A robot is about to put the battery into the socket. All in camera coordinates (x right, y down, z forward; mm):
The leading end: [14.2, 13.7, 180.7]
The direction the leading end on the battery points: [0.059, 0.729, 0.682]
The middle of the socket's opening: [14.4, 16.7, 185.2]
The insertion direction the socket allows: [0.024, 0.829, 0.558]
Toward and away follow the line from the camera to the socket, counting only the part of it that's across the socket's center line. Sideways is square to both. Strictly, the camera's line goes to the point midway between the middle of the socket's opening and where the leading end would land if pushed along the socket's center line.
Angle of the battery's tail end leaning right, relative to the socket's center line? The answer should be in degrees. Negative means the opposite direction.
-1
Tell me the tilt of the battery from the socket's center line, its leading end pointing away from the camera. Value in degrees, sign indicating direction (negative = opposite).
9
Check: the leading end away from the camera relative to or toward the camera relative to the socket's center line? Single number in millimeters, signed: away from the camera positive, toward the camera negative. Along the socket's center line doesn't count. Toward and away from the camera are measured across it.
-2
